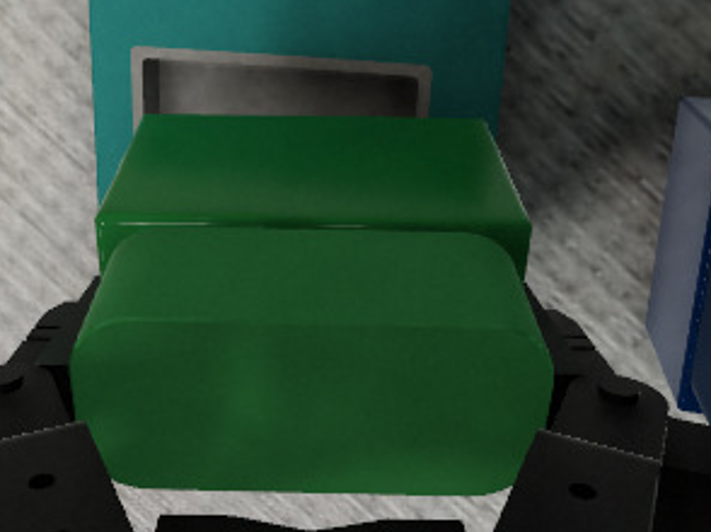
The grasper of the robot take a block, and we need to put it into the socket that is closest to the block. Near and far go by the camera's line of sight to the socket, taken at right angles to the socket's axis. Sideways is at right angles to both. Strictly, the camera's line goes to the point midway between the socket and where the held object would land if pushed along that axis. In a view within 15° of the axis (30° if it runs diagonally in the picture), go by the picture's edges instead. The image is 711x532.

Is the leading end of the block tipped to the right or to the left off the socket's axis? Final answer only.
Left
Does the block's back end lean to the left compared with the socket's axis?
No
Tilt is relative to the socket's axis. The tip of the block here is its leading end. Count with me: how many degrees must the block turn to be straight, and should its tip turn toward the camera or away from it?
3 degrees, away from the camera.
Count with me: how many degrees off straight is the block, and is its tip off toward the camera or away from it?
3 degrees, toward the camera.
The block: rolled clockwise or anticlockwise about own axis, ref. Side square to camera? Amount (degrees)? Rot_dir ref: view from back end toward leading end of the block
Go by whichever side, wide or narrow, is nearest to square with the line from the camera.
0°
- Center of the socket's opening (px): (273, 199)
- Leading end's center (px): (310, 262)
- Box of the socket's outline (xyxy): [141, 57, 419, 337]
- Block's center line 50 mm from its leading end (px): (308, 455)
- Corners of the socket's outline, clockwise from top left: (141, 57), (419, 76), (400, 337), (148, 304)
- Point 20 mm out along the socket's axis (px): (251, 231)
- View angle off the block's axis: 33°
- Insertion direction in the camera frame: [0.20, -0.28, 0.94]
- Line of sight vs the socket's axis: 24°
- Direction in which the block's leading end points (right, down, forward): [0.02, -0.42, 0.91]
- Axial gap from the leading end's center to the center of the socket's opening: 32 mm
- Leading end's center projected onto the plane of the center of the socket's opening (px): (336, 206)
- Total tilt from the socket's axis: 13°
